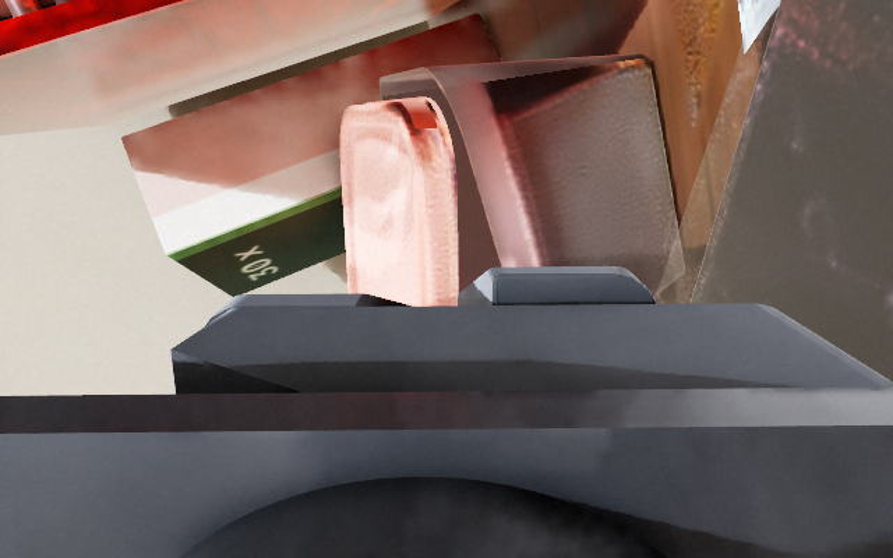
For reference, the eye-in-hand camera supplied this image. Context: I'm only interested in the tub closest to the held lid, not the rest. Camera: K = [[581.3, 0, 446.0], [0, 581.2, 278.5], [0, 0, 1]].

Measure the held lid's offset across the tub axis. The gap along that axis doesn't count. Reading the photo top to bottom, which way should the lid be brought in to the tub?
Toward the top
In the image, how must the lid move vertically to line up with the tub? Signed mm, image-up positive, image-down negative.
+7.1 mm
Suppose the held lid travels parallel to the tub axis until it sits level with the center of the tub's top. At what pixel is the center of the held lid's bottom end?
(451, 244)
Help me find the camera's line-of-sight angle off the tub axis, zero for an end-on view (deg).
79
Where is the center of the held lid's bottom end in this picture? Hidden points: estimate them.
(400, 264)
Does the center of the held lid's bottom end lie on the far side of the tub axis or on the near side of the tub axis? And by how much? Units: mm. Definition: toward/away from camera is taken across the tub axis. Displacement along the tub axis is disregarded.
Can't tell exactly from this view: somewhere between 1.0 mm to the near side and 10.0 mm to the far side. A closer look or another angle would help.
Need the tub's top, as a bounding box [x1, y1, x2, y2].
[372, 60, 549, 420]
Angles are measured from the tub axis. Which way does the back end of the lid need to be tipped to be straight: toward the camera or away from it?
The back end needs to be tipped away from the camera.
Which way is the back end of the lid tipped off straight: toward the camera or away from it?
The back end is tipped toward the camera.
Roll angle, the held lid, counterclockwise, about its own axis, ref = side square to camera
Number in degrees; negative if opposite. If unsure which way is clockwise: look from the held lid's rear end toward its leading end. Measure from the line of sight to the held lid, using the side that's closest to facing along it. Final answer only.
-15
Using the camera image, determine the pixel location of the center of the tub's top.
(447, 223)
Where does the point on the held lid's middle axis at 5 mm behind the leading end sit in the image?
(385, 265)
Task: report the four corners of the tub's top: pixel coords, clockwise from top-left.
(372, 77), (442, 60), (549, 420), (449, 303)
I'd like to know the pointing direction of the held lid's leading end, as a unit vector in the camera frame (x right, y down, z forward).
[0.94, -0.10, 0.32]
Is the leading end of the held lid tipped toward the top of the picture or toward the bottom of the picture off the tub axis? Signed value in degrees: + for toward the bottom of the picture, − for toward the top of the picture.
16
